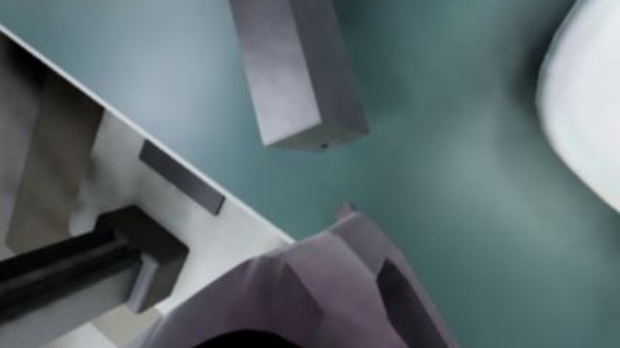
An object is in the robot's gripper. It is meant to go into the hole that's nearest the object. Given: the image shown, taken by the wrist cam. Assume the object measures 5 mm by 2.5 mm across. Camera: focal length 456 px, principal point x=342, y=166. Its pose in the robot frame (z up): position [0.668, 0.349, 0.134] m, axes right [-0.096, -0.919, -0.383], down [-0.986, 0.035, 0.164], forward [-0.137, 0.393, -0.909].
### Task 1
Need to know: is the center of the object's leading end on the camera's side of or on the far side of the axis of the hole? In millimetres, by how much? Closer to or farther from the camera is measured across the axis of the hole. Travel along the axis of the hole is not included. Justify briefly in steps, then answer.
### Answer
Leading end at x=341, y=206, hole at x=332, y=143
Gap along the axis ≈ 13.8 mm
Pushed straight in, it lands at x=326, y=148
Its miss has a component of 2.9 px away from the camera
Scale that way ≈ 1.02 px/mm
Offset = 2.9 / 1.02 = 2.8 mm
Final answer: far side, 2.8 mm
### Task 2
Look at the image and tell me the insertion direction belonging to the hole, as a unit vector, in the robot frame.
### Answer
[0.94, 0.27, -0.22]
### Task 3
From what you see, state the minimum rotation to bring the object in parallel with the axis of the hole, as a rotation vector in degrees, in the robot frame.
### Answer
[-4, 1, -18]
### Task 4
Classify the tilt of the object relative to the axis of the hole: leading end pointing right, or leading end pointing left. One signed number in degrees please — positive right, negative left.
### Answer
-18
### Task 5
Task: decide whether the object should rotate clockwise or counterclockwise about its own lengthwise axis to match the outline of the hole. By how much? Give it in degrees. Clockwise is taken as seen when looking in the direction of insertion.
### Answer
Hard to tell from this view: somewhere between 13 deg clockwise and 17 deg counterclockwise. A closer look or another angle would help.
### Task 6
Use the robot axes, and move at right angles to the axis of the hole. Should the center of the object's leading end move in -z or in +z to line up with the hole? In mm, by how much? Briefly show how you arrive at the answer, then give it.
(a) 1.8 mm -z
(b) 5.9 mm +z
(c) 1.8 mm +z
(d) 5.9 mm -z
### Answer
Move right ≈ 1.7 mm, along [0.16, -0.89, -0.43]
Move away from the camera ≈ -2.9 mm, along [-0.31, 0.37, -0.88]
z: 1.7 × -0.43 + -2.9 × -0.88 = 1.8 mm
Final answer: c
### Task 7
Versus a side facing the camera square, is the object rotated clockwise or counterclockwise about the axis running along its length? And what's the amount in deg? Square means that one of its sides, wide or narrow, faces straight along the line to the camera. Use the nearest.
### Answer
Can't tell exactly from this view: probably between 3 deg counterclockwise and 33 deg counterclockwise. A closer look or another angle would help.
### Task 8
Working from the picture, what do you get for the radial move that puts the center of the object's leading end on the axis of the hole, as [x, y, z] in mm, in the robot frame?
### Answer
[1.2, -2.6, 1.8]
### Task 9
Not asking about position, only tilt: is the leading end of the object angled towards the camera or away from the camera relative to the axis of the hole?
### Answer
away
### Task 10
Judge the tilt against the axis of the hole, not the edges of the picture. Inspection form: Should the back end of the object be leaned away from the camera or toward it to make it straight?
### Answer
The back end should be leaned 7° away from the camera.
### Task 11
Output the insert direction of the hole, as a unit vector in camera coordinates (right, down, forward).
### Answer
[-0.26, -0.95, 0.18]
